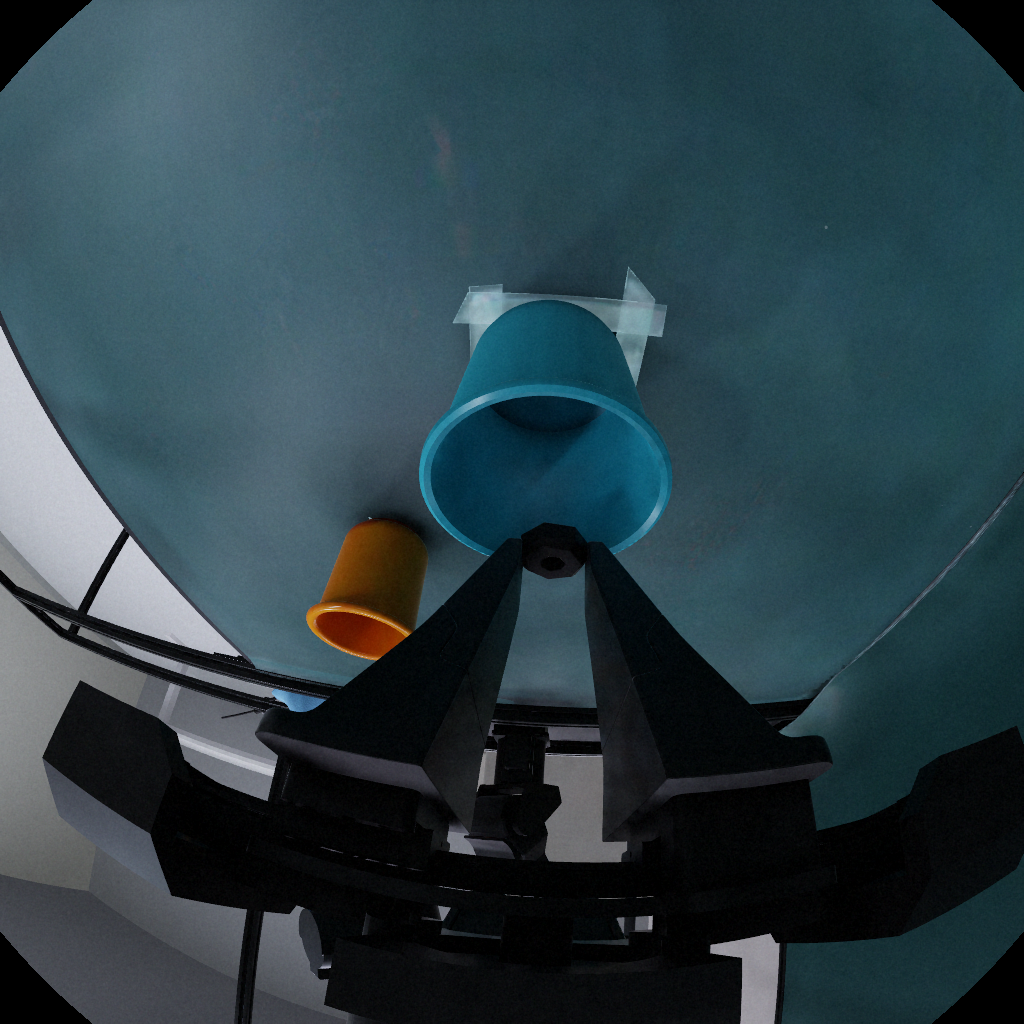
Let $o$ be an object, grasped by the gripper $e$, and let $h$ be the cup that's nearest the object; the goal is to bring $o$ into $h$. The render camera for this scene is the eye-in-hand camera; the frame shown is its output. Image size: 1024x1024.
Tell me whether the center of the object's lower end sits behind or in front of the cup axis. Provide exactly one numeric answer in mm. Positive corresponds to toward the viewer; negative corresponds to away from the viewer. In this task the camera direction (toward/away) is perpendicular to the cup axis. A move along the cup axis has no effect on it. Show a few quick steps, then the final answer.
Leading end at (554, 543), cup at (545, 495)
Gap along the axis ≈ 8.1 mm
Pushed straight in, it lands at (554, 520)
Its miss has a component of 24.7 px away from the viewer
Scale that way ≈ 2.46 px/mm
Offset = 24.7 / 2.46 = 10.0 mm
Answer: -10.0
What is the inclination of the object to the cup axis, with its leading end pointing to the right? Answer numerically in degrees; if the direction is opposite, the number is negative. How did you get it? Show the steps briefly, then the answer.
Leading end at (554, 543)
10 mm back along its center line: (552, 573)
If it were straight, that would be at (553, 573)
The difference has a component of 1.6 px to the left
At about 3.89 px/mm, that's 1.6 / 3.89 = 0.4 mm
Its back end leans asin(0.4 / 10) = 2° that way, so its leading end points to the right
Answer: 2
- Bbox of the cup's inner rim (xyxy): [427, 395, 663, 564]
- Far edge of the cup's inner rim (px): (543, 564)
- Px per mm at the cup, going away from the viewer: 2.6
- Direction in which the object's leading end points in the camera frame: [0.12, -0.75, 0.66]
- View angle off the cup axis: 46°
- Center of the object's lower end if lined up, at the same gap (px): (544, 518)
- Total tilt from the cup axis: 2°
